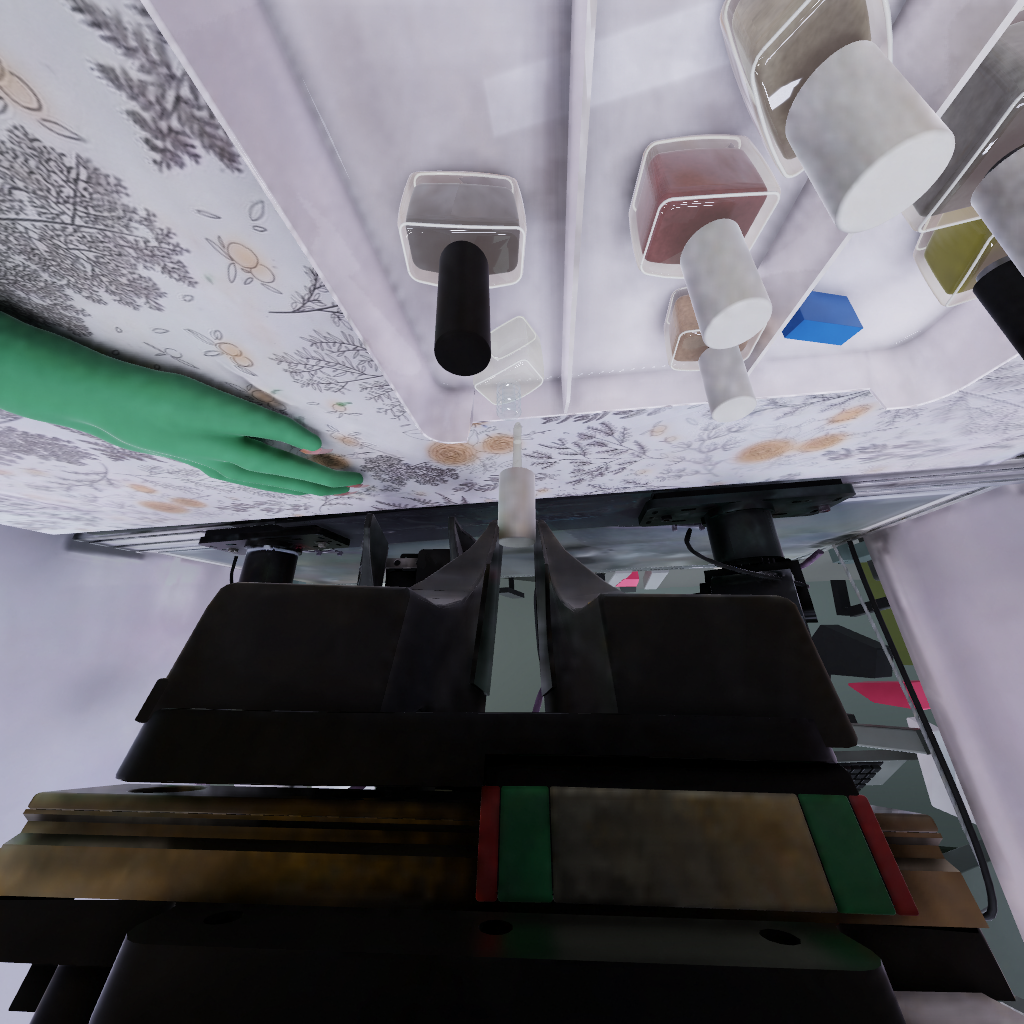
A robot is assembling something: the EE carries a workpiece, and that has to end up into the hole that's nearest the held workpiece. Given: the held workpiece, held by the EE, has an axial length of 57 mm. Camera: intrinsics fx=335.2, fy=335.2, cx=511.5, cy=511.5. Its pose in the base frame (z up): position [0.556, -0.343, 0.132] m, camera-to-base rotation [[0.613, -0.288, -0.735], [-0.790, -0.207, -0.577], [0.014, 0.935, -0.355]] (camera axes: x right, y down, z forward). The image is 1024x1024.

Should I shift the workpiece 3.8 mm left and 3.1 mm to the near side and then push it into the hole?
Yes. It's already straight, so go ahead.

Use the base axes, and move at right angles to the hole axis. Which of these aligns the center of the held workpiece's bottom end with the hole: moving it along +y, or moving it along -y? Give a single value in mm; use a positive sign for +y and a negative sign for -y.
+4.9

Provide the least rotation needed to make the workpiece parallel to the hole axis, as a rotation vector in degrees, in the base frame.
[2, 1, 0]

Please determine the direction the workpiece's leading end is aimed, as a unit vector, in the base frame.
[0.01, -0.03, -1.00]
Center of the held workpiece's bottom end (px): (517, 423)
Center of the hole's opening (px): (509, 414)
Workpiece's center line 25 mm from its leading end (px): (517, 471)
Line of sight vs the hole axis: 53°
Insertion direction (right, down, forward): [-0.01, -0.93, 0.35]
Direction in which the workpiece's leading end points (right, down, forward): [0.01, -0.93, 0.36]
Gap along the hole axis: 2.8 mm
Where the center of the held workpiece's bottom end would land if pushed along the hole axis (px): (517, 418)
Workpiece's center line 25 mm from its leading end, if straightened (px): (518, 471)
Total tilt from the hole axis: 2°
